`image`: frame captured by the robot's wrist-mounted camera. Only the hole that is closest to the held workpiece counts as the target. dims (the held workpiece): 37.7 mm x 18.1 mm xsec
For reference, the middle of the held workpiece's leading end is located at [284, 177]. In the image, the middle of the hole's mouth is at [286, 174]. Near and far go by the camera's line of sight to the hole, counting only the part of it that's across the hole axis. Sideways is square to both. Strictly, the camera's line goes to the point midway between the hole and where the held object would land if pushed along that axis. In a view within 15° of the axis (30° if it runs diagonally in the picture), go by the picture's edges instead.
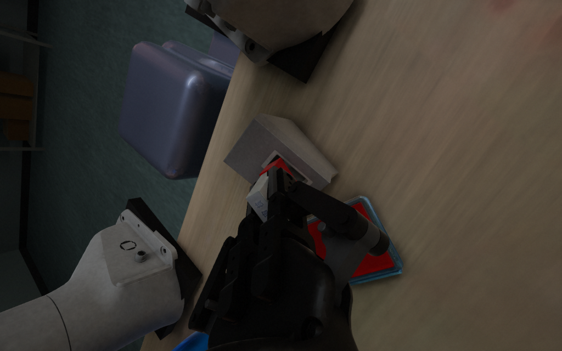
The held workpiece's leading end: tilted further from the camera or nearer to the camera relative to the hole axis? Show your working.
Leading end at [284, 177]
50 mm back along its center line: [270, 202]
If it were straight, that would be at [267, 209]
The difference has a component of 6.7 px nearer to the camera
At about 0.98 px/mm, that's 6.7 / 0.98 = 6.8 mm
Its tail end leans asin(6.8 / 50) = 8° that way, so its leading end points further from the camera
Answer: further

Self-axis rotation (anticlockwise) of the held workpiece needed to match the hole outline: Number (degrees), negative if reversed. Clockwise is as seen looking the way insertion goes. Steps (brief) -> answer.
Across its leading end, its midline runs from [273, 161] to [294, 193]
Matched to the hole, that would run from [269, 165] to [298, 190]
So it's rolled about 16° clockwise
Answer: 16

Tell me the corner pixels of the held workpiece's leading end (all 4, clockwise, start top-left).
[265, 166], [280, 157], [302, 189], [287, 197]

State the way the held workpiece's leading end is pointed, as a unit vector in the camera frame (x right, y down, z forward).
[0.22, -0.37, 0.90]

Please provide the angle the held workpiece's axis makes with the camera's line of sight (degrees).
26

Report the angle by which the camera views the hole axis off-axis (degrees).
32

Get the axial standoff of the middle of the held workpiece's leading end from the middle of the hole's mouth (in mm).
5.1

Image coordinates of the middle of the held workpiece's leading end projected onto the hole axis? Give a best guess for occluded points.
[285, 176]

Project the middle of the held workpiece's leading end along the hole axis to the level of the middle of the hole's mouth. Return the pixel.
[285, 175]
